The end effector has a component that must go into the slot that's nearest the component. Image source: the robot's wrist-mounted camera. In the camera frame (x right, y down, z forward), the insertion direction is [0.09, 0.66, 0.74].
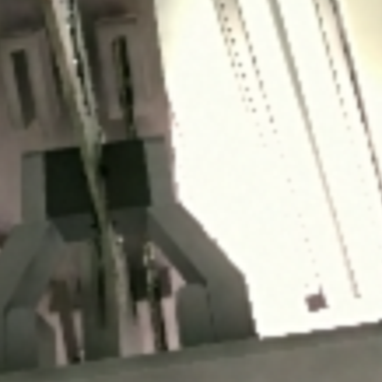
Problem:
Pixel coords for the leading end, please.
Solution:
(121, 266)

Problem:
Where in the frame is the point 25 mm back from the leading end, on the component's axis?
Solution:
(114, 236)

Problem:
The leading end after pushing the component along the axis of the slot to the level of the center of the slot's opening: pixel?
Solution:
(122, 274)

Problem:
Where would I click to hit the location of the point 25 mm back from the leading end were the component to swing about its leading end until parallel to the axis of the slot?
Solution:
(110, 227)

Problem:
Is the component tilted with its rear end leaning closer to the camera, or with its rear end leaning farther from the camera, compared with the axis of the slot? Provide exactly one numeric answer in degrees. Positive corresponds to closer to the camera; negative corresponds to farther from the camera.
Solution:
7

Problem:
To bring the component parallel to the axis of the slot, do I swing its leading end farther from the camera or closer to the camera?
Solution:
closer
